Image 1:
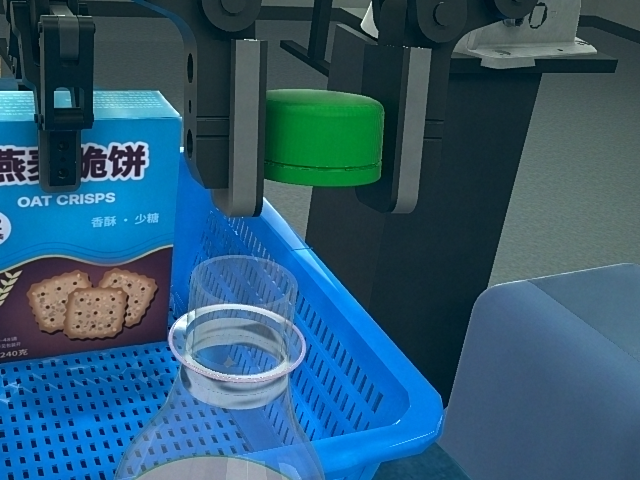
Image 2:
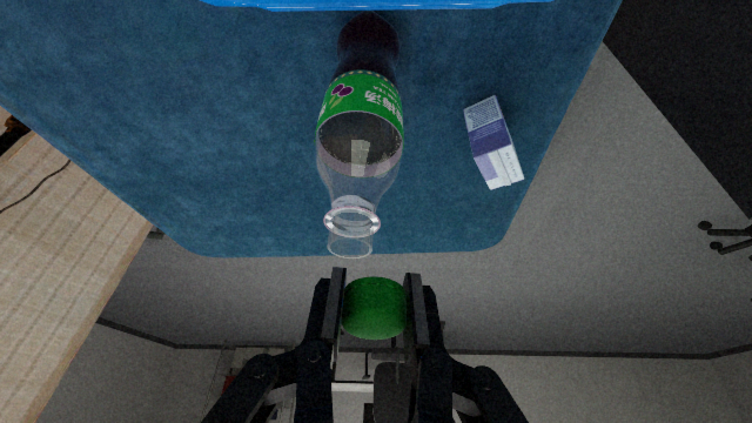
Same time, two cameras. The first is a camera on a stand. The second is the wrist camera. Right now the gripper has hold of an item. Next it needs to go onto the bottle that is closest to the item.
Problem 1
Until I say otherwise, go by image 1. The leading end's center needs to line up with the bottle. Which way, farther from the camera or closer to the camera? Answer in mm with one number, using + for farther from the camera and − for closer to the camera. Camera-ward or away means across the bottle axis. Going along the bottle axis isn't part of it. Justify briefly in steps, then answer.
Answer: Image 1: leading end at [313, 172], bottle at [244, 280]
Image 2: leading end at [374, 294], bottle at [349, 248]
Let g be the gap along the axis, d the offset away from image 1's camera, and s the offset to the right in image 1
s ≈ 12.5 mm
In image 1 it looks 26.2 mm out along the axis: 0.87 g + 0.49 d - 0.02 s = 26.2
In image 2 it looks 21.1 mm out along the axis: 0.89 g - 0.44 d + 0.14 s = 21.1
Solving: g = 25.8 mm, d = 8.2 mm
=> -8.2
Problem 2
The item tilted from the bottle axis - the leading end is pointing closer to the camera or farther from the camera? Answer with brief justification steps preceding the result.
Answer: Leading end at [313, 172]
10 mm back along its center line: [316, 128]
If it were straight, that would be at [319, 130]
The difference has a component of 2.6 px farther from the camera
At about 1.46 px/mm, that's 2.6 / 1.46 = 1.8 mm
Its tail end leans asin(1.8 / 10) = 10° that way, so its leading end points closer to the camera
=> closer
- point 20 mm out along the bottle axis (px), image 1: [253, 202]
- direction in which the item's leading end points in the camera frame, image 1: [-0.07, 0.96, 0.27]
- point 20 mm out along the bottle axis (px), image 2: [346, 283]
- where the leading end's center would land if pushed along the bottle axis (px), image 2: [376, 247]
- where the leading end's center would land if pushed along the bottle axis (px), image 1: [299, 270]
